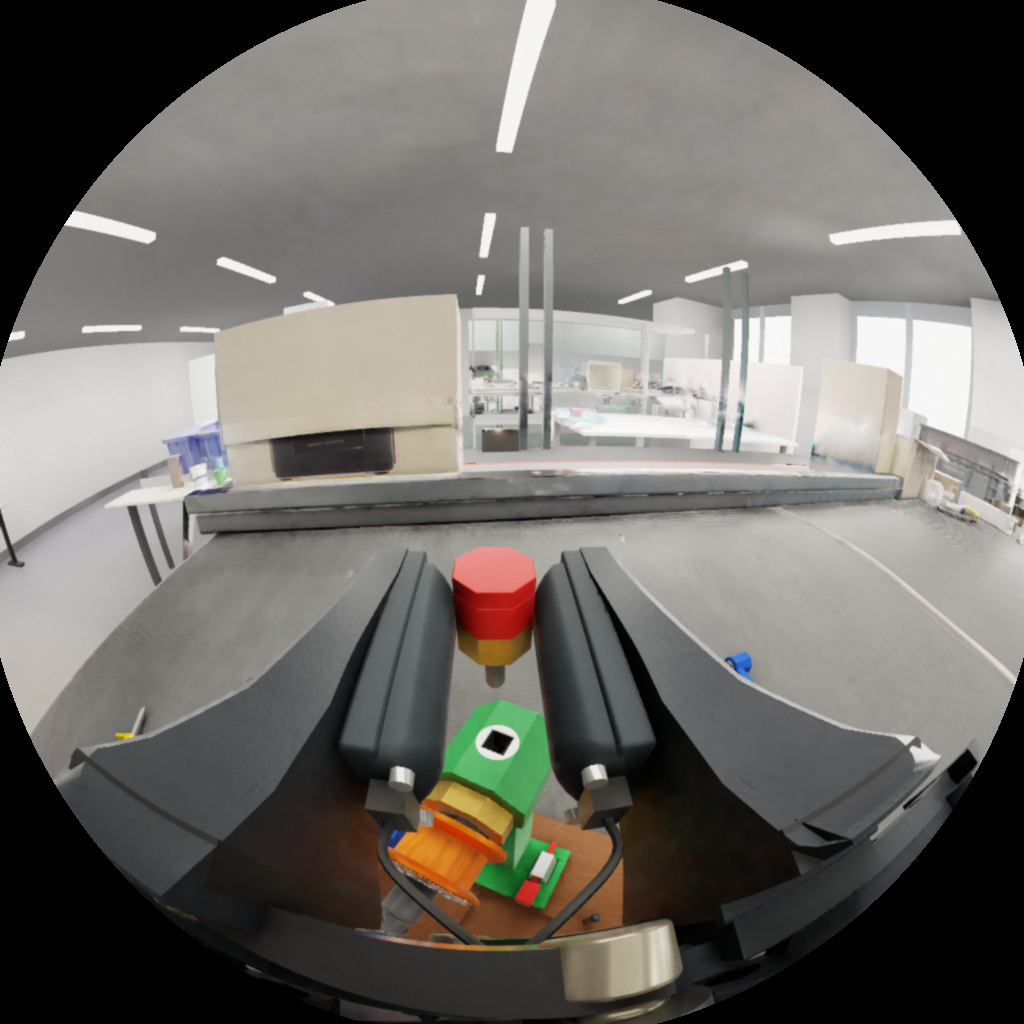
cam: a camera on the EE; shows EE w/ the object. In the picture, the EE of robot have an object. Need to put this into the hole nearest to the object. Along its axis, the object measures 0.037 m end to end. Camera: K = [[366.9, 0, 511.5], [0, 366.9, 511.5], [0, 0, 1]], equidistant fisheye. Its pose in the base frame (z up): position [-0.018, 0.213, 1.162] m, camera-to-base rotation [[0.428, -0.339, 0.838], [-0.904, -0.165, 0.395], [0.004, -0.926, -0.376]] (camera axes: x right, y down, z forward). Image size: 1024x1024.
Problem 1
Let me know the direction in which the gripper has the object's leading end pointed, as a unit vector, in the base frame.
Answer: [0.05, 0.04, -1.00]
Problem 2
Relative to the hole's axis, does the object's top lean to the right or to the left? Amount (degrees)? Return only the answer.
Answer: 1 degree right
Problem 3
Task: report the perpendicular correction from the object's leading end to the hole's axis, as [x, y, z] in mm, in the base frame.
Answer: [-2.5, -1.4, 0.0]
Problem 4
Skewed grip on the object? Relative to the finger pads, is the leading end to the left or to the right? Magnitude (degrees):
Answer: 0 degrees
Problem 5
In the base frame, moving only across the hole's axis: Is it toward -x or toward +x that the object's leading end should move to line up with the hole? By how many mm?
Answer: 2.5 mm -x
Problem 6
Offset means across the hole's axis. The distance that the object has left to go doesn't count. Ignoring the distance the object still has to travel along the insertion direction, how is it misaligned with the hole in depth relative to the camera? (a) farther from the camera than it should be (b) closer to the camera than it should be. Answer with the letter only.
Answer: a
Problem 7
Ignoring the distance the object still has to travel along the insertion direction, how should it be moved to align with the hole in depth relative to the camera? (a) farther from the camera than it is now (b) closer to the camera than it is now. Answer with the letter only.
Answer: b
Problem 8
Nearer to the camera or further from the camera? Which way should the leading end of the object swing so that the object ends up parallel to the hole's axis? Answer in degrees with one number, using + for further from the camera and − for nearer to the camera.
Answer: -4
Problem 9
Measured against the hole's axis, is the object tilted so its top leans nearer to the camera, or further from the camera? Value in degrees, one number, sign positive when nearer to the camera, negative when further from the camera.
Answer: +4
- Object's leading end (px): [495, 683]
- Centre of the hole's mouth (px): [497, 742]
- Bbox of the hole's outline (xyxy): [482, 730, 512, 754]
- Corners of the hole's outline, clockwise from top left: [492, 730], [512, 737], [502, 754], [482, 746]
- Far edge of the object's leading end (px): [495, 677]
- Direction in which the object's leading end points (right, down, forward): [-0.02, 0.90, 0.43]
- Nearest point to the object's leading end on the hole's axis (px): [495, 692]
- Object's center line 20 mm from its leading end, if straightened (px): [493, 626]
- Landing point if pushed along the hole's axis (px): [497, 734]
